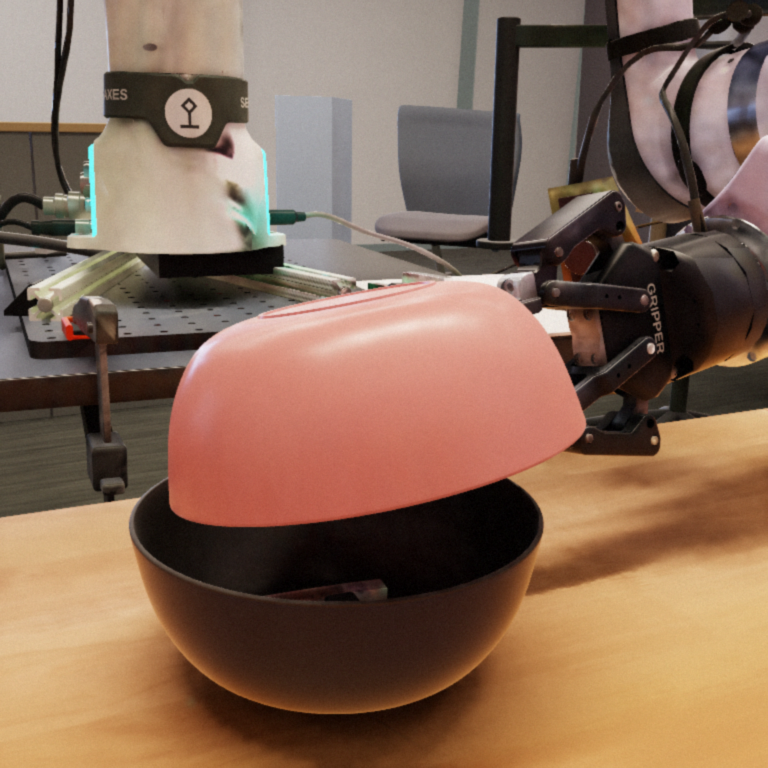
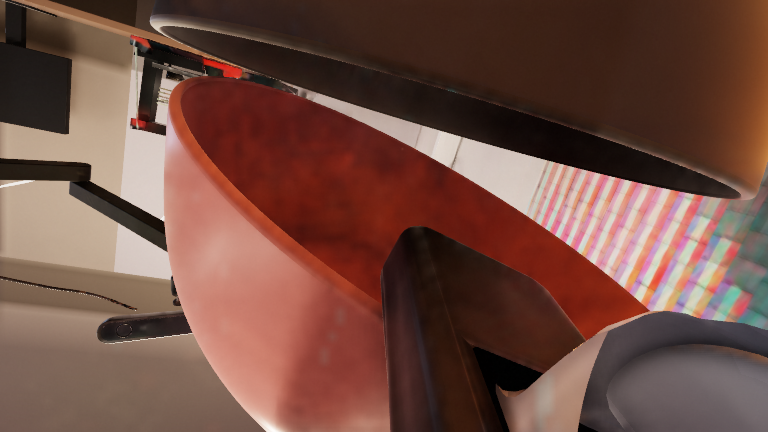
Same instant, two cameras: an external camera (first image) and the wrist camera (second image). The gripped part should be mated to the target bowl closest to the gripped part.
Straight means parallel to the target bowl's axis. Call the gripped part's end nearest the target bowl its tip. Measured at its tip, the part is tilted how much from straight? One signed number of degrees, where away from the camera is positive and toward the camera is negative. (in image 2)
-3°
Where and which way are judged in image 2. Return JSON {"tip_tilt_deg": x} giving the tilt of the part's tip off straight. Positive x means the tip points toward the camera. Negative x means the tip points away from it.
{"tip_tilt_deg": 3}
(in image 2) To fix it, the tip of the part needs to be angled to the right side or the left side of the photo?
It needs to be angled to the left side.
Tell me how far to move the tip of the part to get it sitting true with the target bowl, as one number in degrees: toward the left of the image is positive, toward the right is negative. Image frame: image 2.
13°
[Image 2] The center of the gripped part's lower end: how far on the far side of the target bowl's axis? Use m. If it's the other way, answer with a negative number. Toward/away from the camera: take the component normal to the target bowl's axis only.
-0.009
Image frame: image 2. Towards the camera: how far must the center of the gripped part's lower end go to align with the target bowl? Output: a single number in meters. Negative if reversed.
-0.009
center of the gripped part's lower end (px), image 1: [377, 455]
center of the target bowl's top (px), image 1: [338, 506]
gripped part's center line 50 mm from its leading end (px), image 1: [354, 336]
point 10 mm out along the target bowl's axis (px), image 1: [338, 484]
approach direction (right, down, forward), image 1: [-0.02, 0.97, 0.25]
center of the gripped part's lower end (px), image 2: [448, 196]
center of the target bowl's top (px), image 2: [433, 121]
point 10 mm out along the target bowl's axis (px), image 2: [425, 147]
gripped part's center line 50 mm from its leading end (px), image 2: [382, 302]
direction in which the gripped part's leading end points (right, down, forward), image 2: [0.47, -0.82, -0.32]
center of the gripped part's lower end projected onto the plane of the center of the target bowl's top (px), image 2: [471, 130]
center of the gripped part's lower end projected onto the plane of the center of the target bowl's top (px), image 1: [376, 509]
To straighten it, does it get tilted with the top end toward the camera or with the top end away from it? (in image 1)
Top toward
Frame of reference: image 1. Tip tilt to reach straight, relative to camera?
7° away from the camera.
